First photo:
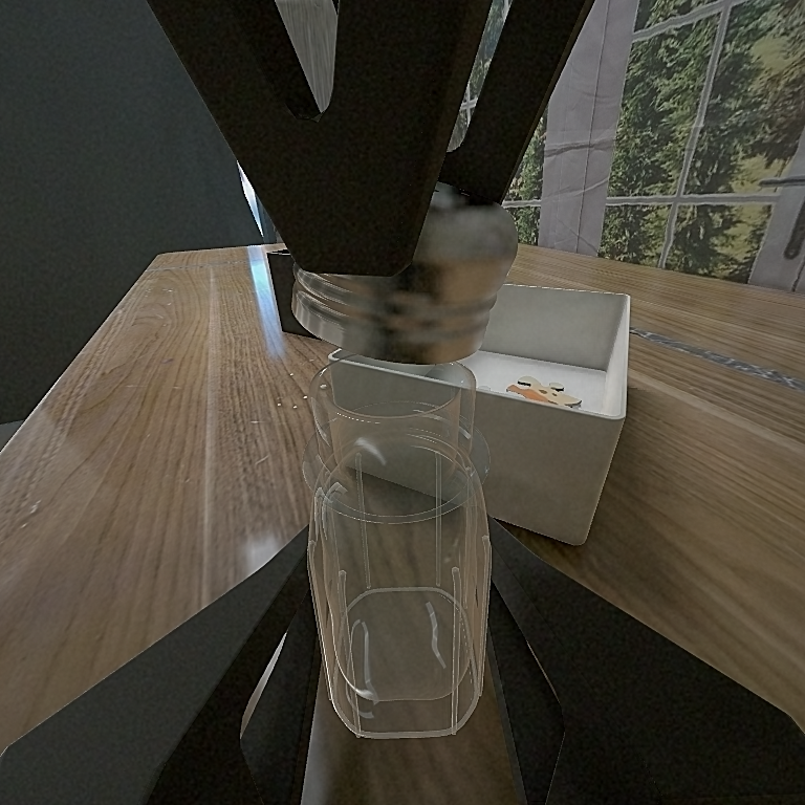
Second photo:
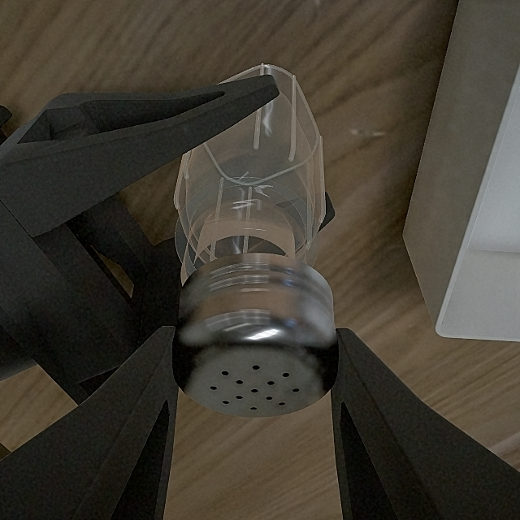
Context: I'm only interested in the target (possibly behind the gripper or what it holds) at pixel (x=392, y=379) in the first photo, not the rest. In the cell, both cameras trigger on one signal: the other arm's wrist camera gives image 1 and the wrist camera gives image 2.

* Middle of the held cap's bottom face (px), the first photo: [390, 316]
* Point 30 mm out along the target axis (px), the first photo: [384, 190]
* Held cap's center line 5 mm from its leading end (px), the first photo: [395, 288]
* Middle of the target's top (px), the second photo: [244, 279]
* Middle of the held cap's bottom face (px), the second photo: [256, 303]
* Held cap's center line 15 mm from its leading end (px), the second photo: [255, 362]
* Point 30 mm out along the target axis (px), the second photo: [236, 373]
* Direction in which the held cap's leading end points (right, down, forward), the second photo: [0.01, -0.74, 0.67]
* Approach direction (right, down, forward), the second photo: [0.03, -0.57, 0.82]
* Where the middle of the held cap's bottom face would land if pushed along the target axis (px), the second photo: [257, 274]
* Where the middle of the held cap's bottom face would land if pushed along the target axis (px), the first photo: [392, 370]
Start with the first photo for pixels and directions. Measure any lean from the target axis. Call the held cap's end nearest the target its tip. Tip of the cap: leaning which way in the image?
Left
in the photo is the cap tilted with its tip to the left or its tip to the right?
left
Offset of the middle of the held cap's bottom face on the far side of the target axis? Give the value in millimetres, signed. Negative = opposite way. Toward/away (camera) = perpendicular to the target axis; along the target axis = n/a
3.6
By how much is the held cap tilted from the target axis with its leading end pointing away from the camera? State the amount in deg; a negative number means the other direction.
5
